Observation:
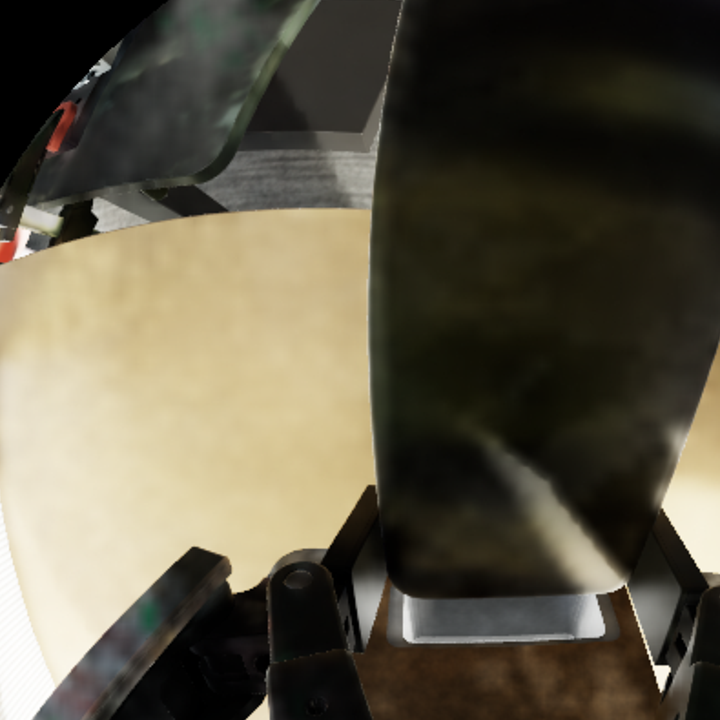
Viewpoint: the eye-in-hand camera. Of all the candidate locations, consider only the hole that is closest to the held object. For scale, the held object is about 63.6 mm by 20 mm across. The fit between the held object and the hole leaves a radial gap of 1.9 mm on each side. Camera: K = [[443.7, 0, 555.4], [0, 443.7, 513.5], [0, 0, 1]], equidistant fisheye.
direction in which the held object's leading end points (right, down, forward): [-0.16, 0.73, 0.66]
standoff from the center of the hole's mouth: 30 mm
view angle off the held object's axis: 40°
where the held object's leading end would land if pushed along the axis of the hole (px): [501, 632]
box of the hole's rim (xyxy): [401, 582, 607, 642]

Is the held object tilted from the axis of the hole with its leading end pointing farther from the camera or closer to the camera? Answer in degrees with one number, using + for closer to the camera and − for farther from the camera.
-1

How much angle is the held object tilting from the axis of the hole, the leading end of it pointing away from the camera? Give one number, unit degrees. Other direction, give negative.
1

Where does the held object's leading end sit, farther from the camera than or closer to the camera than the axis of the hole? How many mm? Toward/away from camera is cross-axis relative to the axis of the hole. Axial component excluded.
9 mm closer

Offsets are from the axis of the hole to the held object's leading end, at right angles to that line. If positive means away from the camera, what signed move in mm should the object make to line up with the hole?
+9 mm
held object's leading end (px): [508, 572]
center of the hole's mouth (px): [503, 611]
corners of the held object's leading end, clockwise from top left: [410, 548], [596, 547], [611, 597], [406, 602]

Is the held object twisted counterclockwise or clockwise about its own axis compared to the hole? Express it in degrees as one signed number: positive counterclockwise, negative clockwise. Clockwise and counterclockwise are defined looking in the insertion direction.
0
